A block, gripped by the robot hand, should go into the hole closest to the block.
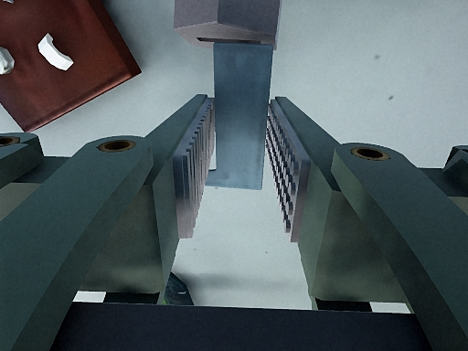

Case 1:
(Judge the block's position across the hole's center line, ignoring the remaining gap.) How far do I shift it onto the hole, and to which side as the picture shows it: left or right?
6 mm to the left
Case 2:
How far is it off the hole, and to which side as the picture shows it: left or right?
6 mm to the right
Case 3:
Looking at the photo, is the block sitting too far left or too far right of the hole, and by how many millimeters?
Too far right, 6 mm
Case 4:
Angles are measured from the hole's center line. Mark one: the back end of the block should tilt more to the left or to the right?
left
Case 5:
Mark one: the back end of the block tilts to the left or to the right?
right
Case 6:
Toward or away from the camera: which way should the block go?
Away from the camera
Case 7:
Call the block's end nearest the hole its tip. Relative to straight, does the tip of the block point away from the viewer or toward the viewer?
toward
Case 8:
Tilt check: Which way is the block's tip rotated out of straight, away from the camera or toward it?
The tip is rotated 17.6° toward the camera.
